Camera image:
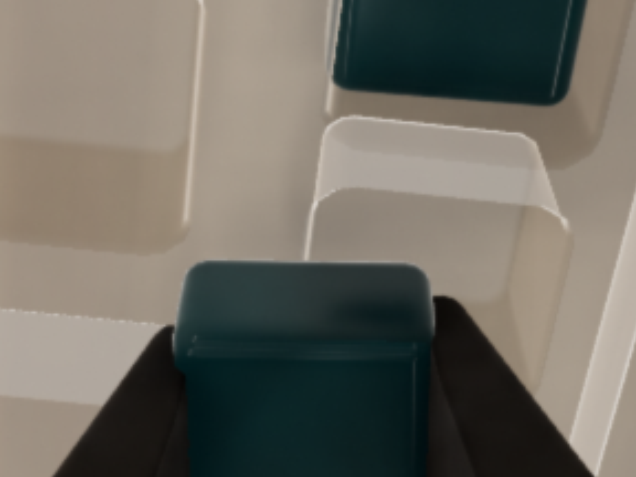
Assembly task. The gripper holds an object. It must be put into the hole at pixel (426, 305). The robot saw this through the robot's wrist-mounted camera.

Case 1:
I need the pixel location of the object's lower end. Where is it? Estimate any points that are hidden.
(308,343)

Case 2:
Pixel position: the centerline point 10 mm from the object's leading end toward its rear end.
(304,439)

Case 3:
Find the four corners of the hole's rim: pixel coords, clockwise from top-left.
(314,186), (579,214), (528,414), (285,390)

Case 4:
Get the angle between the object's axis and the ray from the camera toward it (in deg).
45°

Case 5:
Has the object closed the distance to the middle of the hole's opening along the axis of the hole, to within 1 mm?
No

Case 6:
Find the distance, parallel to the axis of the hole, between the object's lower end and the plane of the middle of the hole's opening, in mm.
3.0 mm

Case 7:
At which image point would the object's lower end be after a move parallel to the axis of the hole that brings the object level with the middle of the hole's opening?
(309,317)

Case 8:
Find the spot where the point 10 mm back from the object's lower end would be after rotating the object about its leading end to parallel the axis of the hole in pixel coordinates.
(305,440)

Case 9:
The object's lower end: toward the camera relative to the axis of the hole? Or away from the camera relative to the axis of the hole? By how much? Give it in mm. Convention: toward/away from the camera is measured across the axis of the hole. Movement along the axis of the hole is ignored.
Away, 1.3 mm

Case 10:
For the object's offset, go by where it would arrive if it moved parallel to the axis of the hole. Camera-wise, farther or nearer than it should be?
Farther

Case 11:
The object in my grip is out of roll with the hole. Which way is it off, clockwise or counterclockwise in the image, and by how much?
Counterclockwise, by 7°.

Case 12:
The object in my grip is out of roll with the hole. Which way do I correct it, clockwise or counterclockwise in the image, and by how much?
Clockwise, by 7°.

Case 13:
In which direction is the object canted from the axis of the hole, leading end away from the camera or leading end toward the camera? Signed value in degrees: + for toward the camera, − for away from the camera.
-1
